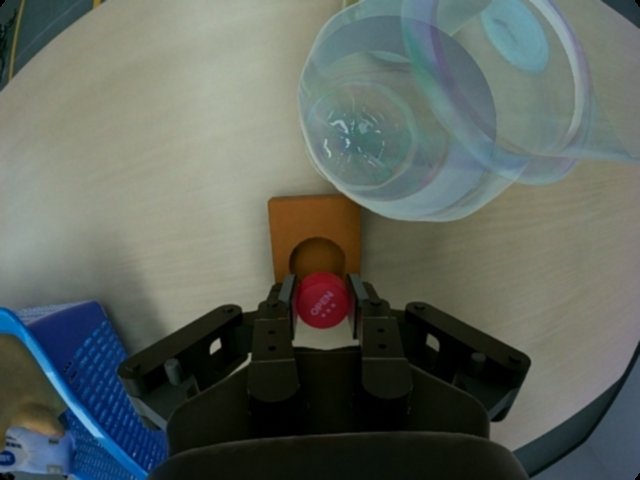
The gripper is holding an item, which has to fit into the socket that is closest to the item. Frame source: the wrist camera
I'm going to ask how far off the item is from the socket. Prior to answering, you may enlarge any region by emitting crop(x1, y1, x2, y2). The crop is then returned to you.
crop(240, 190, 410, 360)
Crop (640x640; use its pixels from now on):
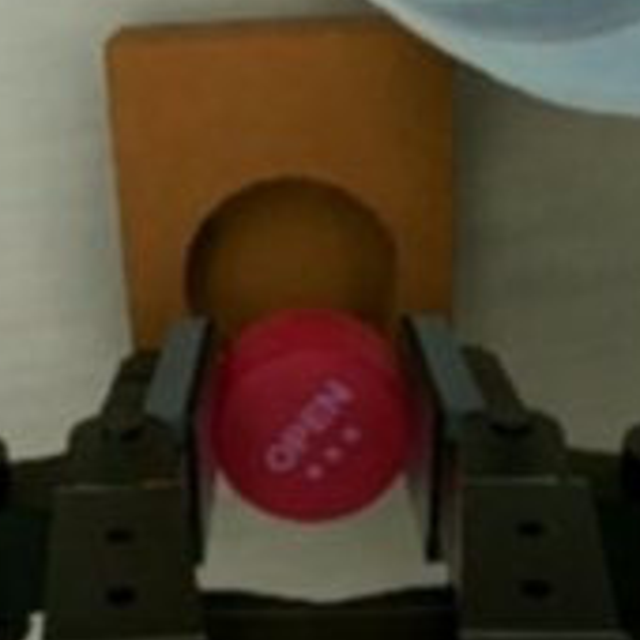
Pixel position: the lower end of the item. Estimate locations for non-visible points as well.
x=309, y=396
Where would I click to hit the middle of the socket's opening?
x=291, y=282
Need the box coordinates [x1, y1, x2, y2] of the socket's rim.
[183, 177, 400, 379]
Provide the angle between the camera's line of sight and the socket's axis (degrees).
21
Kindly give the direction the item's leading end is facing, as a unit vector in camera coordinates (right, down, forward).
[-0.01, -0.23, 0.97]
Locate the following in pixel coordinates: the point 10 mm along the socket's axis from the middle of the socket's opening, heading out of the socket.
x=292, y=306
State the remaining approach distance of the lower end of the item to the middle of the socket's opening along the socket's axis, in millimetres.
14.5 mm
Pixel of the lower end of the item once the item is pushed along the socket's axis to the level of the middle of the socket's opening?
x=306, y=356
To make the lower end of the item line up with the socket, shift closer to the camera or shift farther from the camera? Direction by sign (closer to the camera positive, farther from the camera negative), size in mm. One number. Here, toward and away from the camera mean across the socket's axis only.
+13.3
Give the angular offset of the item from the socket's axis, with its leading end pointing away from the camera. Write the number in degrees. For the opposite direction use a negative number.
+3
